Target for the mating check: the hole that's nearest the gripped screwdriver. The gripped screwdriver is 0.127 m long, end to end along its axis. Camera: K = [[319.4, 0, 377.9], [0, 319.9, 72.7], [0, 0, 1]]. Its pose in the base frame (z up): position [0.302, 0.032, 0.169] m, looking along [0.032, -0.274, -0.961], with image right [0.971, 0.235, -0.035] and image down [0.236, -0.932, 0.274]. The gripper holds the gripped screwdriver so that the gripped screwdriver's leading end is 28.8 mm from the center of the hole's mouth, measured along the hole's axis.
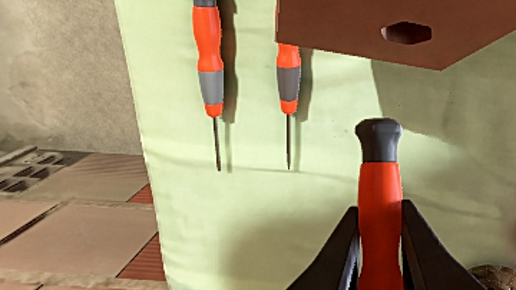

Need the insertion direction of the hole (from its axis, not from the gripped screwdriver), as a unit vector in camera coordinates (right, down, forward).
[0.06, -0.95, 0.30]
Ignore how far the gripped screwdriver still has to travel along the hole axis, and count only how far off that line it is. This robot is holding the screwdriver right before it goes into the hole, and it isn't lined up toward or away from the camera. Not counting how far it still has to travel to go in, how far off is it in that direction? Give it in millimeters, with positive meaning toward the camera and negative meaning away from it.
-9.9 mm
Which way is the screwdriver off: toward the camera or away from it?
Away from the camera, 9.9 mm.
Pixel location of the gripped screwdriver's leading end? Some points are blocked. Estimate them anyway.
[378, 119]
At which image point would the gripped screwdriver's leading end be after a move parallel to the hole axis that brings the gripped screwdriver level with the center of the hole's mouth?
[383, 44]
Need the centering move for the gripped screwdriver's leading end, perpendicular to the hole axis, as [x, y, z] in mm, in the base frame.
[6.9, 7.0, 8.4]
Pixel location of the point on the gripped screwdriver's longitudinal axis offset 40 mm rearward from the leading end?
[380, 245]
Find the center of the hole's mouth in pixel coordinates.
[406, 34]
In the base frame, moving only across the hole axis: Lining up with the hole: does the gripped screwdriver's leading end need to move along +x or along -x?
+x
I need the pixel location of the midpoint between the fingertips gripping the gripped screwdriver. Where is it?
[380, 218]
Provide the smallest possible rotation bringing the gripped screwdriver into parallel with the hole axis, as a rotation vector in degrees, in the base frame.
[0, -2, -4]
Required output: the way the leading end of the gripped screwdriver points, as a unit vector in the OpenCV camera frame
[-0.01, -0.96, 0.29]
